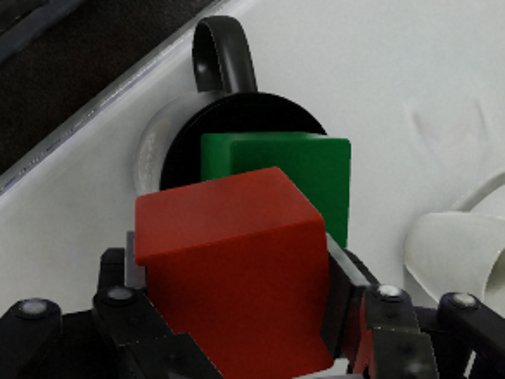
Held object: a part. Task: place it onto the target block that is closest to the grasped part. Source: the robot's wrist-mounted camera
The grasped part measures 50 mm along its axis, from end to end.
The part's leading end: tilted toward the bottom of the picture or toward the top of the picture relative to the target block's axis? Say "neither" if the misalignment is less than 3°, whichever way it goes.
Up

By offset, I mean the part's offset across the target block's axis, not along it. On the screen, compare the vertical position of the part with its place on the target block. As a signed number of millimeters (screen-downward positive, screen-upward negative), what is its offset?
+11.4 mm

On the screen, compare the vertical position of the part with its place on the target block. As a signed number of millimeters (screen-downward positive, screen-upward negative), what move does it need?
-11.4 mm

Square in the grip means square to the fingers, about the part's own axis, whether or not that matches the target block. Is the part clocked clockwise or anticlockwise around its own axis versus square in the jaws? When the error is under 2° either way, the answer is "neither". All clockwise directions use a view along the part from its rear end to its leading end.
Anticlockwise

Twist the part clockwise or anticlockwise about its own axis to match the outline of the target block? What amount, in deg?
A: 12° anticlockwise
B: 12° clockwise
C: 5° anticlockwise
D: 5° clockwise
B

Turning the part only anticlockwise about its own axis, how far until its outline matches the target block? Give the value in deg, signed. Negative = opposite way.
-12
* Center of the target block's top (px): (293,205)
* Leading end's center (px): (219,245)
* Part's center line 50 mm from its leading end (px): (244,321)
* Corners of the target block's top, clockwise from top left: (231,141), (353,138), (347,262), (230,273)
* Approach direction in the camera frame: [-0.09, -0.16, 0.98]
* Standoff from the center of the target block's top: 10.5 mm
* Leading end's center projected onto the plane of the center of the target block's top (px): (211,238)
